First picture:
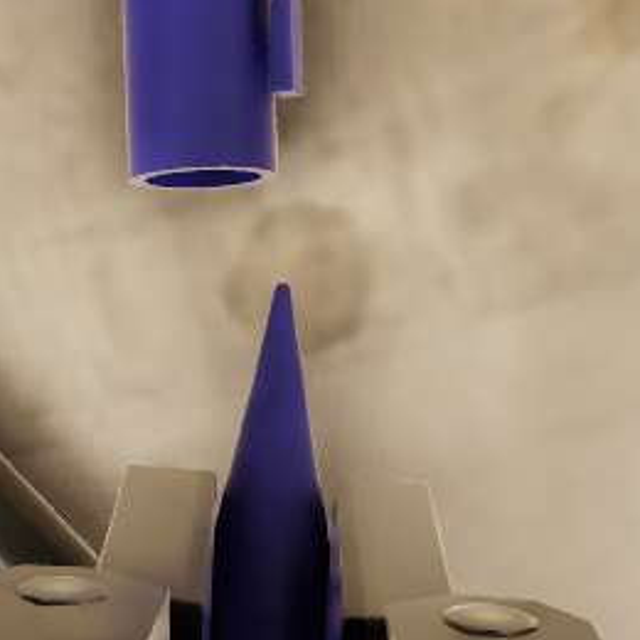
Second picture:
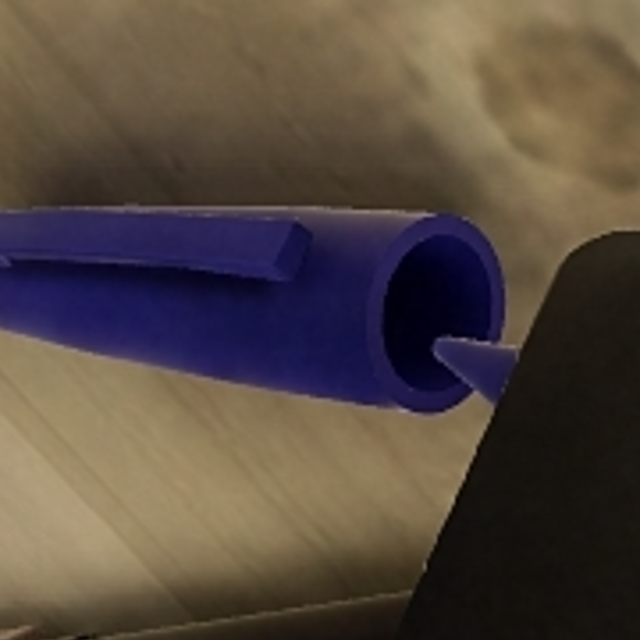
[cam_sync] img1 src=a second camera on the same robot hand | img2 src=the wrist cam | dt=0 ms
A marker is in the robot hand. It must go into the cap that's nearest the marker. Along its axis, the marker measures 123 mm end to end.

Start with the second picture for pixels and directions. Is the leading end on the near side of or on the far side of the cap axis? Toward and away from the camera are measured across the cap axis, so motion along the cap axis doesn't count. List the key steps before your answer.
The second picture: leading end at (438, 345), cap at (439, 313)
The first picture: leading end at (282, 284), cap at (203, 178)
Let g be the gap along the axis, d the offset away from the second picture's camera, and s the offset downward in the second picture
s ≈ 1.7 mm
In the second picture it looks 0.2 mm out along the axis: 0.72 g + 0.69 d - 0.01 s = 0.2
In the first picture it looks 8.1 mm out along the axis: 0.99 g + 0.1 d - 0.11 s = 8.1
Solving: g = 9.3 mm, d = -9.4 mm
Final answer: near side
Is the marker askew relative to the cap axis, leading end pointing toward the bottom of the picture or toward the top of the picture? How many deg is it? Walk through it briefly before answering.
Leading end at (438, 345)
10 mm back along its center line: (574, 407)
If it were straight, that would be at (591, 364)
The difference has a component of 44.8 px toward the bottom of the picture
At about 22.02 px/mm, that's 44.8 / 22.02 = 2.0 mm
Its rear end leans asin(2.0 / 10) = 12° that way, so its leading end points toward the top of the picture
Final answer: up, 12°
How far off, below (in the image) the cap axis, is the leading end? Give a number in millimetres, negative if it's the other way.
1.7
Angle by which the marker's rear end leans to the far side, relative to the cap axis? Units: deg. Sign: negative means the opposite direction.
-4
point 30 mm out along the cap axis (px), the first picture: (218, 562)
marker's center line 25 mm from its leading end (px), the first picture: (267, 617)
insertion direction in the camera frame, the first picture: [-0.04, -1.00, 0.08]
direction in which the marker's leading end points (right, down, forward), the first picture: [0.06, -0.96, 0.27]
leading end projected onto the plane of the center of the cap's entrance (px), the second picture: (316, 330)
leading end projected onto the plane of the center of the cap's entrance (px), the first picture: (277, 160)
